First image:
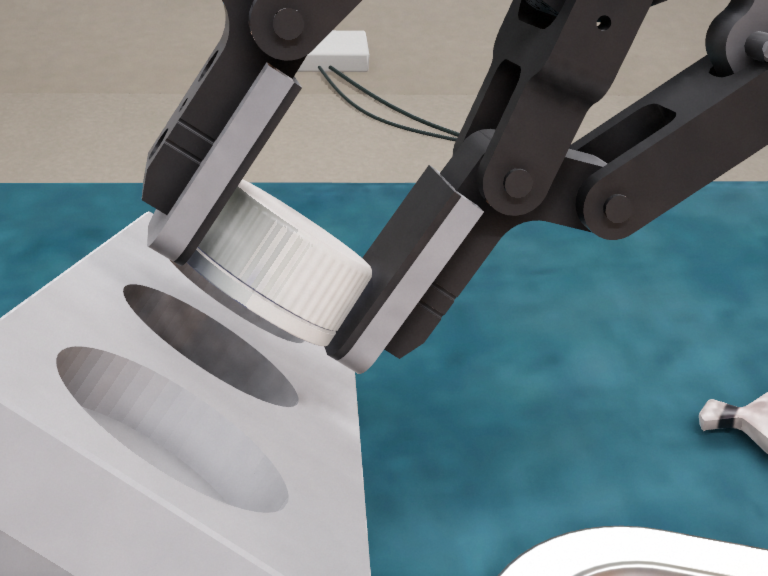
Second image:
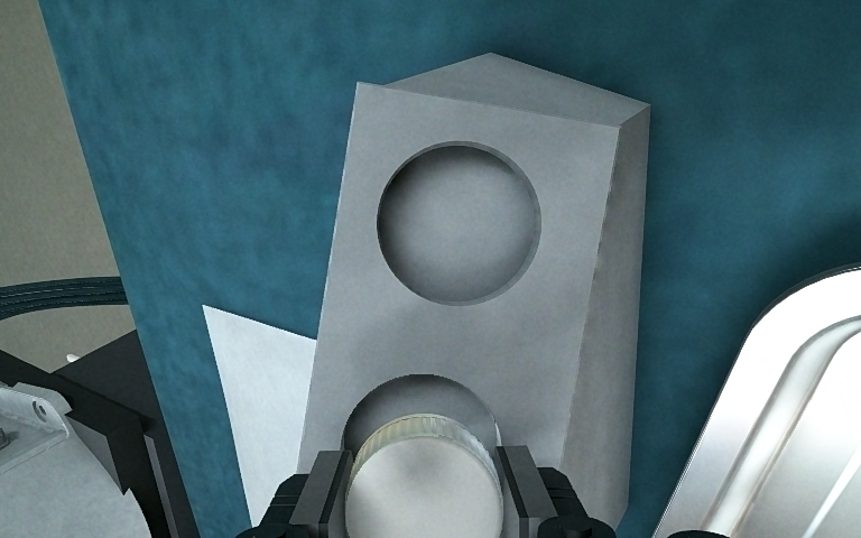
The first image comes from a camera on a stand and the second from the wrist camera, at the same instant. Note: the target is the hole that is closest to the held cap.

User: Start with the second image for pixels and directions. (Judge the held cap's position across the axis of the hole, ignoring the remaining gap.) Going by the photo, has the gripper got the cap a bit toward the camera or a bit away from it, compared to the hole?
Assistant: A bit away from the camera, 3 mm.
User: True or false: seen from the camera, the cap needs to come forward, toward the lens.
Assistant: True
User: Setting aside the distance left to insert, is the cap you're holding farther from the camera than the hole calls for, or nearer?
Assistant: Farther
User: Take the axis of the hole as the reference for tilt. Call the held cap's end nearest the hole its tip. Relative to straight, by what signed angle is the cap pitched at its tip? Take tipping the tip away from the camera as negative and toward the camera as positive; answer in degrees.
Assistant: -2°
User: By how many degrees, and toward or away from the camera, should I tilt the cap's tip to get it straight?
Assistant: 2 degrees, toward the camera.
